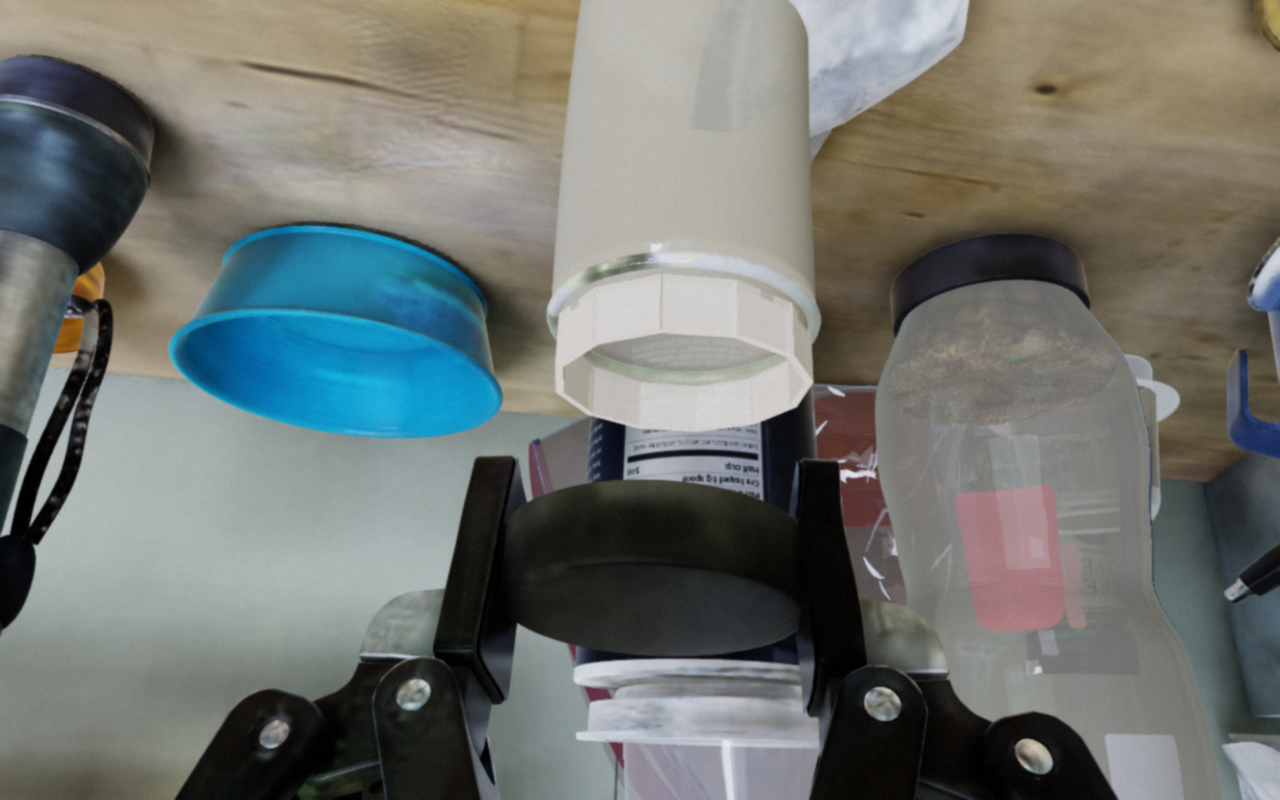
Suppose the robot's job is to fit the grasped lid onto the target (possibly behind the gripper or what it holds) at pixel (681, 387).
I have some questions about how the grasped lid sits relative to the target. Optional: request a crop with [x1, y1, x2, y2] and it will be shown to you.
[400, 60, 920, 580]
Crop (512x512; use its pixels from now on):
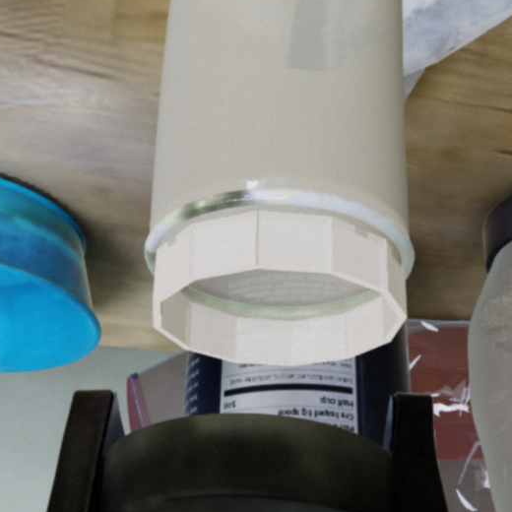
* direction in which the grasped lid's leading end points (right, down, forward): [0.03, -0.86, 0.52]

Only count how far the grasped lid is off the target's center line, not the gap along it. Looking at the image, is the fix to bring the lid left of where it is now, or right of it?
The fix is to bring it right.
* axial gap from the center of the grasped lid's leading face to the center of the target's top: 25 mm
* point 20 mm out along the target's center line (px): [275, 432]

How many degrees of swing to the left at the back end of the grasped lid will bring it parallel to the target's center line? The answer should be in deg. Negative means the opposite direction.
0

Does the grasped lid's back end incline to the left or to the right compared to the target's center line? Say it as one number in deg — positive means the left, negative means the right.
0
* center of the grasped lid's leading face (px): [251, 473]

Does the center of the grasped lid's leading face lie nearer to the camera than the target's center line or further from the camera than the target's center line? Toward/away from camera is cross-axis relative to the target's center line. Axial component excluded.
further

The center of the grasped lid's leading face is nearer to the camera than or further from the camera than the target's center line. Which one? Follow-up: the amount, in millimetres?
further, 8 mm
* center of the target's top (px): [277, 322]
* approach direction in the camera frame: [0.03, -0.93, 0.38]
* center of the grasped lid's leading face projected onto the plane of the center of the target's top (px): [254, 339]

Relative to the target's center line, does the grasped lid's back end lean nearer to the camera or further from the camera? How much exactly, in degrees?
nearer, 9°
